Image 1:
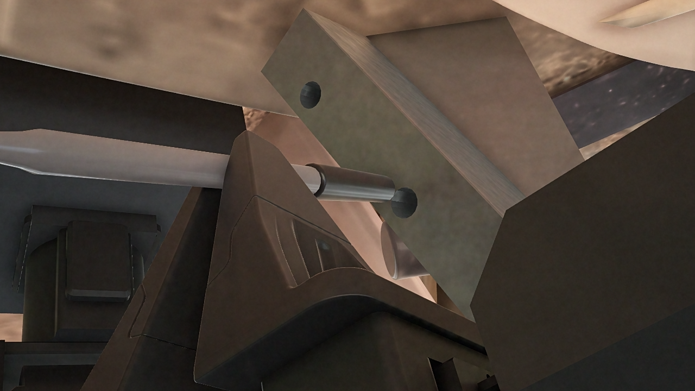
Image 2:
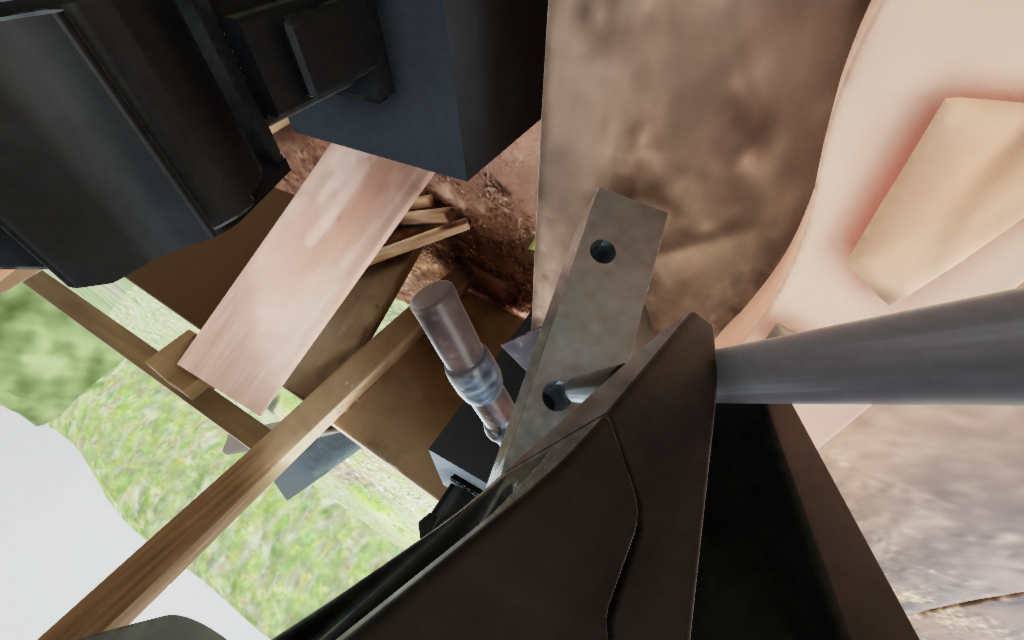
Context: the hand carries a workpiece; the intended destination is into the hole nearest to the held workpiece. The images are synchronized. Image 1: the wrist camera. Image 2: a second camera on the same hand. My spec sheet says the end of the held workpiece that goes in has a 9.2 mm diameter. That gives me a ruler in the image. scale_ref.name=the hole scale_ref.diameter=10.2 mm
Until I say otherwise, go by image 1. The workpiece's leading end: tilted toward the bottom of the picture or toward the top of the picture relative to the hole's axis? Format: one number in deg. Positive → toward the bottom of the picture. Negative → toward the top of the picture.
-2

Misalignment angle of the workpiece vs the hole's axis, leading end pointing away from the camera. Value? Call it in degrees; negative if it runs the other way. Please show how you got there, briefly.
If it were straight, the workpiece would be seen about 35° from end-on
It's seen about 28° from end-on
Its rear end leans 35 - 28 = 7° nearer to the camera, so its leading end points further from the camera
=> 7

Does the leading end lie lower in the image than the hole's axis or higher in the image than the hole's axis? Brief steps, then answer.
Leading end at (385, 189), hole at (404, 202)
Gap along the axis ≈ 13.1 mm
Pushed straight in, it lands at (407, 193)
Its miss has a component of 10.0 px toward the top of the picture
Scale that way ≈ 3.04 px/mm
Offset = 10.0 / 3.04 = 3.3 mm
=> higher
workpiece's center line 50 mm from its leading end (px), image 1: (294, 179)
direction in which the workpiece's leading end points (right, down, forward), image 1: [0.51, 0.04, 0.86]
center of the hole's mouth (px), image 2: (557, 395)
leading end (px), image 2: (576, 389)
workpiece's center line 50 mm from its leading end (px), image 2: (644, 383)
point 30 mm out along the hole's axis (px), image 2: (581, 379)
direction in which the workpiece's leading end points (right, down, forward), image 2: [-0.12, 0.18, 0.98]
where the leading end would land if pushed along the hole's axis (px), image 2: (566, 396)

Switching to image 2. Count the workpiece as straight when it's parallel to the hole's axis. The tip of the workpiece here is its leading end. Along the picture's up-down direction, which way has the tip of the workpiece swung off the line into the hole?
Upward

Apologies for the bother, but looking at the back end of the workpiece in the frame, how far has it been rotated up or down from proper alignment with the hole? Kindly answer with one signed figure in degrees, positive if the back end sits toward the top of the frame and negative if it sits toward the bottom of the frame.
-8°

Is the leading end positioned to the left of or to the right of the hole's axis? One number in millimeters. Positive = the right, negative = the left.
3.4
